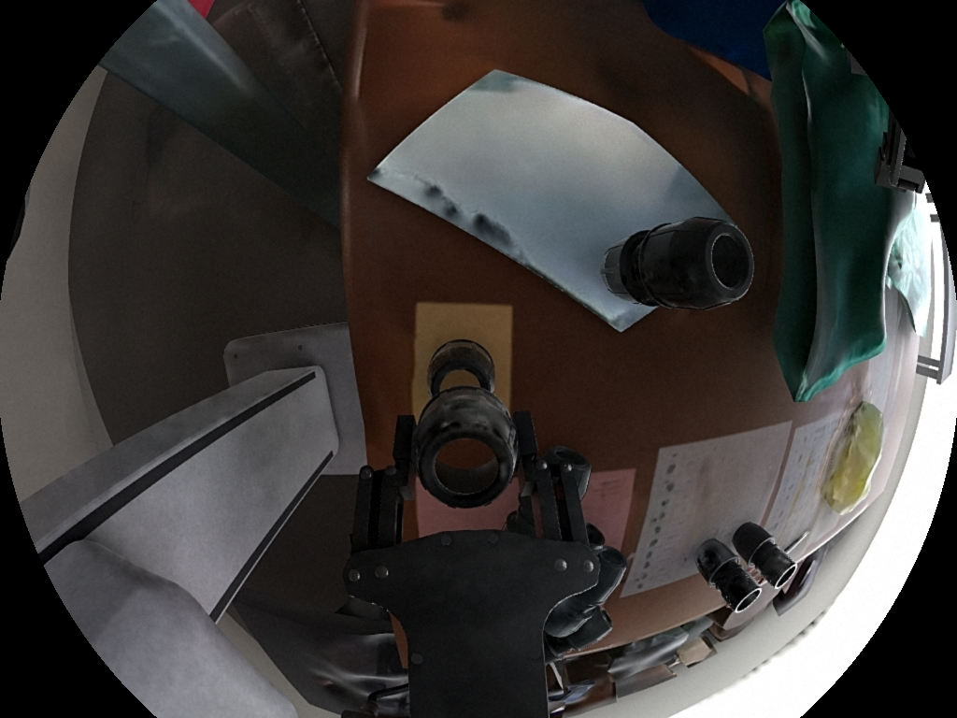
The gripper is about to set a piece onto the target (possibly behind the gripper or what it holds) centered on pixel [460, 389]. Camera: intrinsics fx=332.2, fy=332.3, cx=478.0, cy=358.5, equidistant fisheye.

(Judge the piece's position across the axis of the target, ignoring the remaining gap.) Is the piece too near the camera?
No
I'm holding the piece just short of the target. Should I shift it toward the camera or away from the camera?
I should shift it toward the camera.
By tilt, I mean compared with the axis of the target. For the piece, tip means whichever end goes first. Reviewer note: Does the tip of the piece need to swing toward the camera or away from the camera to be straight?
The tip needs to swing 6° toward the camera.
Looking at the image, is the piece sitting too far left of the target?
No
